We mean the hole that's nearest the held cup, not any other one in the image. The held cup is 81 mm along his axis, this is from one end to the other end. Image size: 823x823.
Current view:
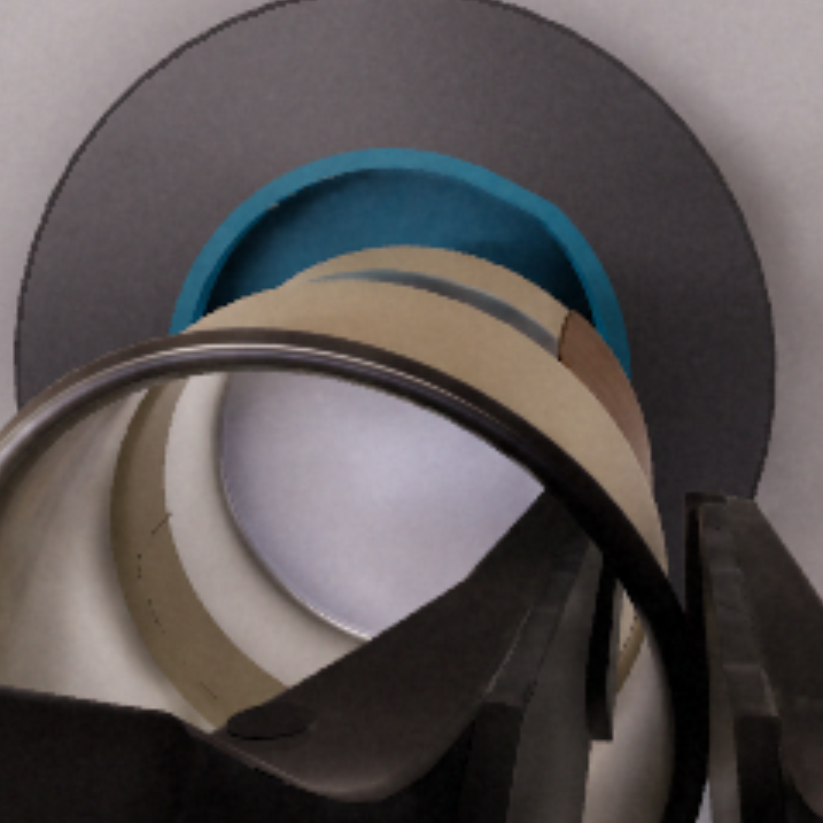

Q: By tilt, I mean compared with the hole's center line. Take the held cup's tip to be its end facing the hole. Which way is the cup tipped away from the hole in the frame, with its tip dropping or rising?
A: rising

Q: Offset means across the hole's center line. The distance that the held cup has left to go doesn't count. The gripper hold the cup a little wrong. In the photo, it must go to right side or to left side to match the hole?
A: Left side

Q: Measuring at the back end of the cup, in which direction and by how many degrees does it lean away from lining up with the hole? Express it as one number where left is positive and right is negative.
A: +10°

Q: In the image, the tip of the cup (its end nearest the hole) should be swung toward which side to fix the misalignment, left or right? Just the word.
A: left

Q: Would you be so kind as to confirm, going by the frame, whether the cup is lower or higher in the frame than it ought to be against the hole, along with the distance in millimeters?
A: Lower, 10 mm
